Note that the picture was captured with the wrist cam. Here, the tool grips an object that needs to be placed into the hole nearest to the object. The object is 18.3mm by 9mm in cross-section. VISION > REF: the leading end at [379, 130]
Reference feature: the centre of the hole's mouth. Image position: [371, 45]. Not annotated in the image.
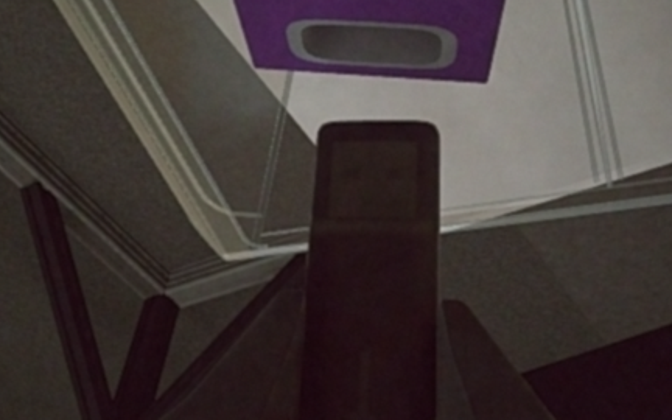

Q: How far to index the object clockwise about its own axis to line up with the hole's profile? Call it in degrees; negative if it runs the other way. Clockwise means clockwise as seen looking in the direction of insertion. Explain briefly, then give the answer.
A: Across its leading end, its midline runs from [318, 130] to [440, 130]
Matched to the hole, that would run from [318, 128] to [440, 132]
So it's rolled about 4° anticlockwise
Answer: +4
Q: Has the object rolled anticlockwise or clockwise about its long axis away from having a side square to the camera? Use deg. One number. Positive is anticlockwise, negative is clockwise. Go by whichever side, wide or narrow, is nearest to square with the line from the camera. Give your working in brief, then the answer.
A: Across its leading end, its midline runs from [318, 130] to [440, 130]
Square to the camera, that would run from [318, 127] to [440, 133]
So it's rolled about 6° anticlockwise
Answer: +6
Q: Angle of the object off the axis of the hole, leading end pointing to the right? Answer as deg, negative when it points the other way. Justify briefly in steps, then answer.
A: Leading end at [379, 130]
30 mm back along its center line: [370, 330]
If it were straight, that would be at [360, 332]
The difference has a component of 9.3 px to the right
At about 7.44 px/mm, that's 9.3 / 7.44 = 1.2 mm
Its rear end leans asin(1.2 / 30) = 2° that way, so its leading end points to the left
Answer: -2
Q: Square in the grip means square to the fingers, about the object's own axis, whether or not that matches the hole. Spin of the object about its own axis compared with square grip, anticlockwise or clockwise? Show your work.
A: Across its leading end, its midline runs from [318, 130] to [440, 130]
Square in the fingers, that would run from [318, 127] to [440, 133]
So it's rolled about 6° anticlockwise
Answer: anticlockwise
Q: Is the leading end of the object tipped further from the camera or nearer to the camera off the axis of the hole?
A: further
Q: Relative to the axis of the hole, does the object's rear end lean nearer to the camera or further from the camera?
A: nearer
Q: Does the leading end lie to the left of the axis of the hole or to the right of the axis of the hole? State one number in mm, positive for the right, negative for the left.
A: +2.3
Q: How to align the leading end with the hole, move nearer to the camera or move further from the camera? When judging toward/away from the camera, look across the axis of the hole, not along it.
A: nearer
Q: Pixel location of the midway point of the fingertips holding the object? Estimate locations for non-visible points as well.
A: [370, 331]
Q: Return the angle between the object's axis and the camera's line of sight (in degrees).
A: 63
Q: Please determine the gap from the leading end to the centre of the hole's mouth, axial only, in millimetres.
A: 7.9
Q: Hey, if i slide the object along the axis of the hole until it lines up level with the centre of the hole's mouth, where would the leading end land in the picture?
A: [383, 83]
